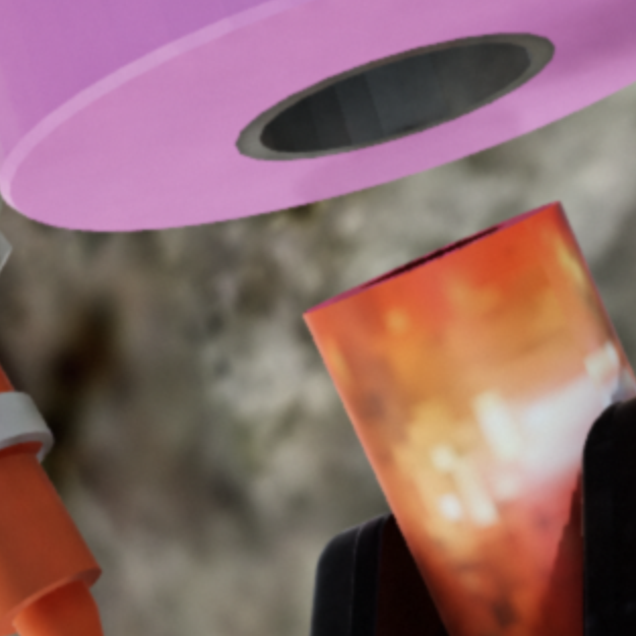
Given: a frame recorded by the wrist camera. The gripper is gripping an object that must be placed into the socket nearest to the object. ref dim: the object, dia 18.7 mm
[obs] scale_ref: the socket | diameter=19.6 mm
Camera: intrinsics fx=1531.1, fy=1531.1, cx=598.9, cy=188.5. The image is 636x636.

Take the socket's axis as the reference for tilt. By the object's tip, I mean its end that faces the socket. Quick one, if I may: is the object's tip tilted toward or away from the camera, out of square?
Toward
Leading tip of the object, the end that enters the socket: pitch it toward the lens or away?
Away
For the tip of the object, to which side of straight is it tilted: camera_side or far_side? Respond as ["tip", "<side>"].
["tip", "camera_side"]
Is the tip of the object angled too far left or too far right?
Too far left
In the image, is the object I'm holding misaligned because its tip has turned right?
No
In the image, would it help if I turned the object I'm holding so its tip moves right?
Yes
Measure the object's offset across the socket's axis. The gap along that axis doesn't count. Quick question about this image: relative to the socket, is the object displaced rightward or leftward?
It's displaced leftward.
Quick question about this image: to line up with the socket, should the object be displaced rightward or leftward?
It should be displaced rightward.
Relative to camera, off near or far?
Near
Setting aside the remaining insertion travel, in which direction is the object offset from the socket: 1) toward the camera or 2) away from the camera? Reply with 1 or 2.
1
